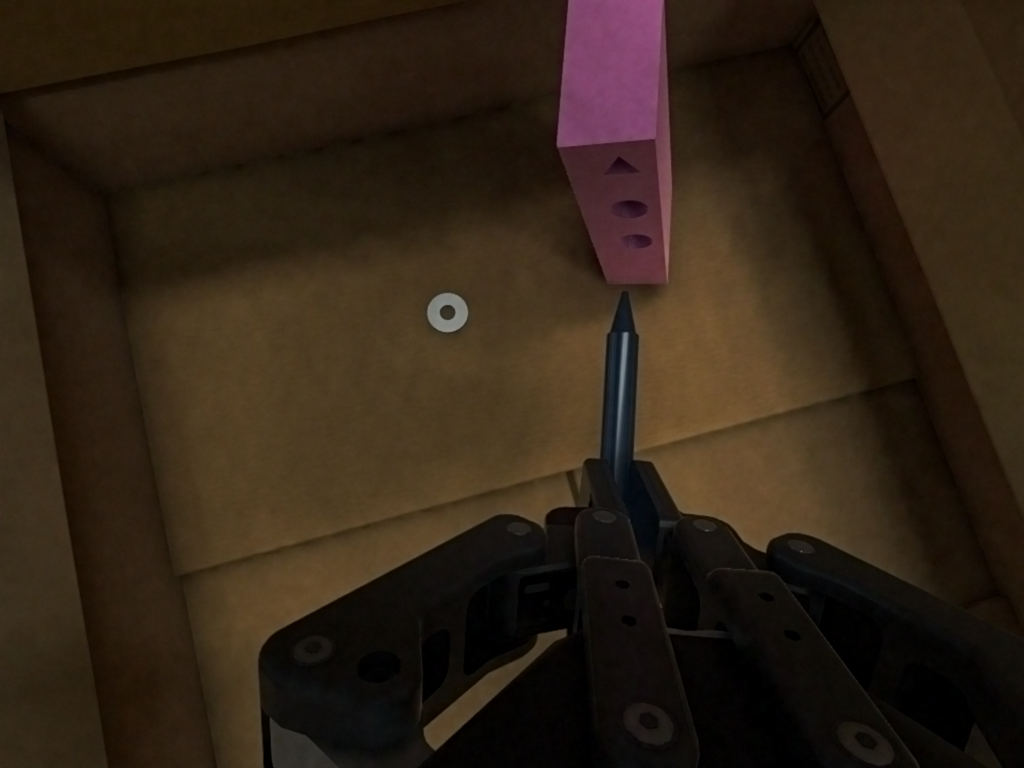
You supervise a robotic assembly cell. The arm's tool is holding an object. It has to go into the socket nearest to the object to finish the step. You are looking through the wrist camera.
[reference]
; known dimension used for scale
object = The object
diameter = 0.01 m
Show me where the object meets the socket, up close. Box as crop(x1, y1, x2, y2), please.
crop(430, 150, 740, 460)
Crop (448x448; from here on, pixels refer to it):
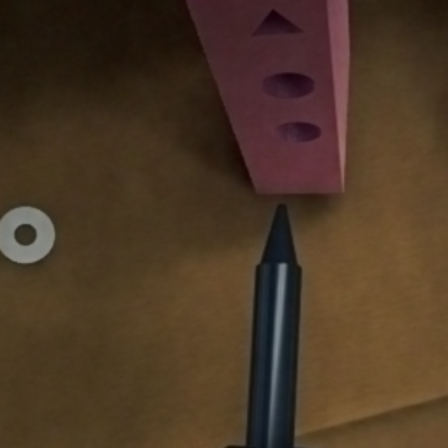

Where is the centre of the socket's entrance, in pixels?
[287, 86]

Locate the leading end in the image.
[281, 204]

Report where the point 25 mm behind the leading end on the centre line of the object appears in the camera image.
[276, 316]

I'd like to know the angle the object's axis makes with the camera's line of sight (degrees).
70.5

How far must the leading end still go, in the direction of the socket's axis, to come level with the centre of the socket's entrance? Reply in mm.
29.9 mm

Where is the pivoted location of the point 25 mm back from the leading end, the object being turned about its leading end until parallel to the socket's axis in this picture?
[275, 316]

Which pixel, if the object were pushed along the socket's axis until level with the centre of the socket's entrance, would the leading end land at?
[289, 76]

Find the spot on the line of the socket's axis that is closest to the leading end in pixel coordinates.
[280, 210]

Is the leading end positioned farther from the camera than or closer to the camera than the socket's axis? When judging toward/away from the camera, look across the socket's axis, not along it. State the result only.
Closer

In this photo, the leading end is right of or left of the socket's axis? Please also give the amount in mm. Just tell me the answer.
0.2 mm right

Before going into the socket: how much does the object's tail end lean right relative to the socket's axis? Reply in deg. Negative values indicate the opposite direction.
0.4
